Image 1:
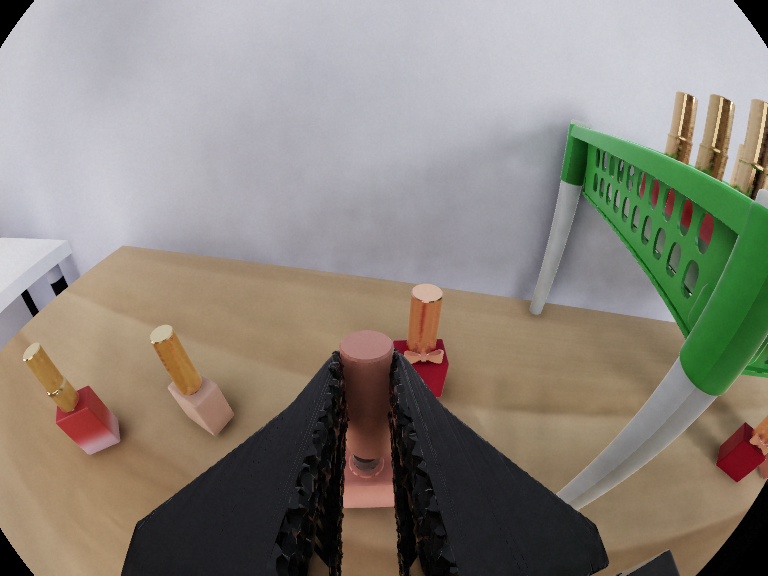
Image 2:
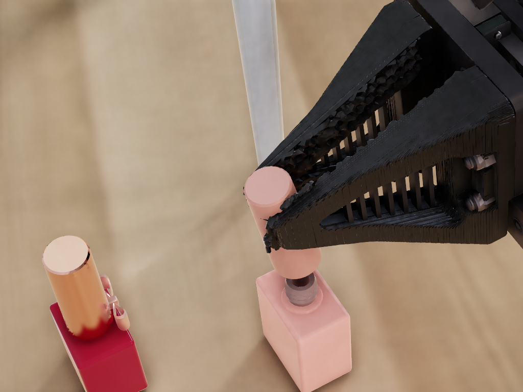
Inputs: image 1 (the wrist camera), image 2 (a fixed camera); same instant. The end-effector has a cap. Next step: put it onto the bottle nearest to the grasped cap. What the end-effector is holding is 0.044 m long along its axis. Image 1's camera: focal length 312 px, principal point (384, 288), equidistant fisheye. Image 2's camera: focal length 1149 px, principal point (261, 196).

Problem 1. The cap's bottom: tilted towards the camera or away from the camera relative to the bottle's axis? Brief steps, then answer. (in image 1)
If it were straight, the cap would be seen about 27° from end-on
It's seen about 37° from end-on
Its tail end leans 37 - 27 = 10° away from the camera, so its bottom points towards the camera
Final answer: Towards
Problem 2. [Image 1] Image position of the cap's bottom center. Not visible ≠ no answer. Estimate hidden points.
(369, 440)
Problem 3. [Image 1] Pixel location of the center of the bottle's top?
(365, 451)
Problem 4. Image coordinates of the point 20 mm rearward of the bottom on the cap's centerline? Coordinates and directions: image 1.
(368, 403)
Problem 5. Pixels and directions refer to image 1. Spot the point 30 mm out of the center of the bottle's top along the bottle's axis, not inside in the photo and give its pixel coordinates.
(362, 412)
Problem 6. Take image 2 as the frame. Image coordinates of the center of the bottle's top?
(300, 278)
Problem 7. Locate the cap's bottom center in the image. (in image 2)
(296, 257)
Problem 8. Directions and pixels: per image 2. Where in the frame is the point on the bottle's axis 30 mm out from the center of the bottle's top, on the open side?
(295, 226)
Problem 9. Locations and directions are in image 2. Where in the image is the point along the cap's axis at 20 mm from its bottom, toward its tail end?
(283, 226)
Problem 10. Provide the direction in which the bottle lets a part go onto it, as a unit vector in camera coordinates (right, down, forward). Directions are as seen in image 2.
[0.08, 0.62, 0.78]
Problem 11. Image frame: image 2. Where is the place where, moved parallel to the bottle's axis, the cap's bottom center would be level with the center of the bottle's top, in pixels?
(298, 274)
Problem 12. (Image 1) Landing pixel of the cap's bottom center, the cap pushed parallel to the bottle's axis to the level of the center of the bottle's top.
(370, 452)
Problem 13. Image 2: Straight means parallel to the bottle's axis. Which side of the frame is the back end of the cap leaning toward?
Left
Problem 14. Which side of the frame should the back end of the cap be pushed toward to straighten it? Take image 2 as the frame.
Right
